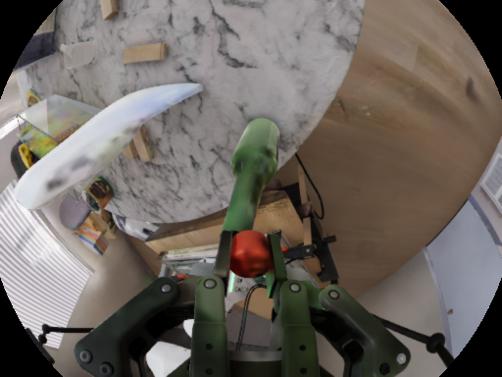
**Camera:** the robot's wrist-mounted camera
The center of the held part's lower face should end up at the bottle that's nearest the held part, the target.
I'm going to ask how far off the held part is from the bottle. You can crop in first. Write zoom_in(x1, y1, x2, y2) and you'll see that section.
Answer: zoom_in(210, 200, 310, 300)
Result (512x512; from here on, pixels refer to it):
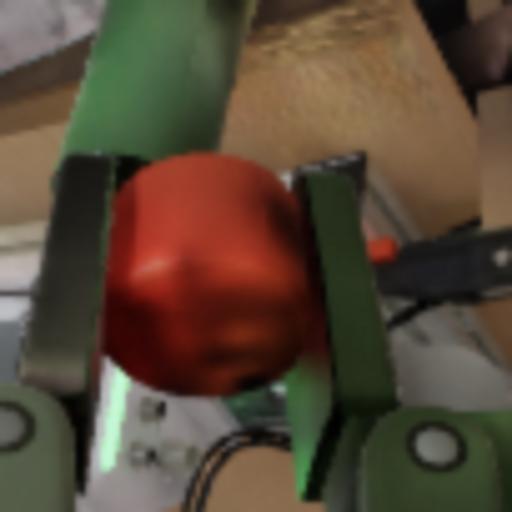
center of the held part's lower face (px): (205, 229)
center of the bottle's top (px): (128, 202)
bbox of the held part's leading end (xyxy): [107, 152, 302, 295]
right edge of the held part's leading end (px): (301, 240)
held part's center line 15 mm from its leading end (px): (206, 316)
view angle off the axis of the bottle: 57°
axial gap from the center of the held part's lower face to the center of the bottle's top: 3.9 mm
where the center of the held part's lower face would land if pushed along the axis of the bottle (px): (209, 204)
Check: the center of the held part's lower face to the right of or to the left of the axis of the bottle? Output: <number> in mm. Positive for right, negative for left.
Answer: 10.3
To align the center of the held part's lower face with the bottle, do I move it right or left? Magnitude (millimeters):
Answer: left, 10.3 mm
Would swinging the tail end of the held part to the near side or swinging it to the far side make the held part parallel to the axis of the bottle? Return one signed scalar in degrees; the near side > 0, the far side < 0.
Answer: -16
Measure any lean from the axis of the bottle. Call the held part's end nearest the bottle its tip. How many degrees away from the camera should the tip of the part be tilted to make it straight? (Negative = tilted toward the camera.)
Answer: -16°
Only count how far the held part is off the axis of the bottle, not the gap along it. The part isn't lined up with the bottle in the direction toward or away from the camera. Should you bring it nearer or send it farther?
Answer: Farther
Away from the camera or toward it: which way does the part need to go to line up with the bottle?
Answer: away
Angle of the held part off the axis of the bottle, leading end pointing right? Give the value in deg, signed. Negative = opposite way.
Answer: -7
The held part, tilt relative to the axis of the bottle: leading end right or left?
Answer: left
